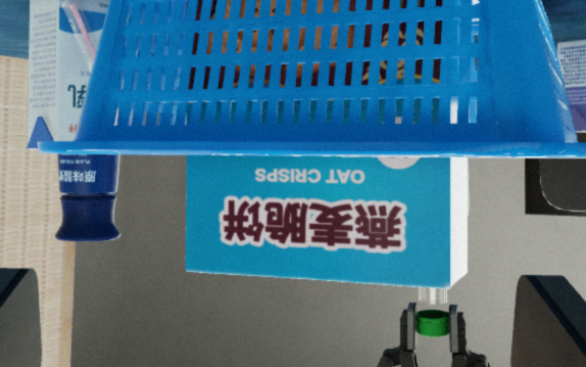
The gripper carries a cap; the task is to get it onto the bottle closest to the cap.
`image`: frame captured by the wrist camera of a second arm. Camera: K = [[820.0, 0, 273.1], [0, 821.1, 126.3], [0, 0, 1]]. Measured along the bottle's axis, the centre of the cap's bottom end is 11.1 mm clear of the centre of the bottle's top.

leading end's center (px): (432, 314)
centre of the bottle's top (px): (432, 301)
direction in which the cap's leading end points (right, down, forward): [-0.03, -1.00, -0.04]
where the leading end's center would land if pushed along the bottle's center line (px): (432, 301)
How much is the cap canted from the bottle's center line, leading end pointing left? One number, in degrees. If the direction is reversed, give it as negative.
1
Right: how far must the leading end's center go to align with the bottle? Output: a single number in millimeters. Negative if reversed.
-0.1
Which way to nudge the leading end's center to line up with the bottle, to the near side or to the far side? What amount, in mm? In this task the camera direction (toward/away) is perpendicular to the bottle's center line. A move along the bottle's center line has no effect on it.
Unclear from this view: somewhere between 11.0 mm to the near side and 10.0 mm to the far side. I'd look again from closer, or from another side.
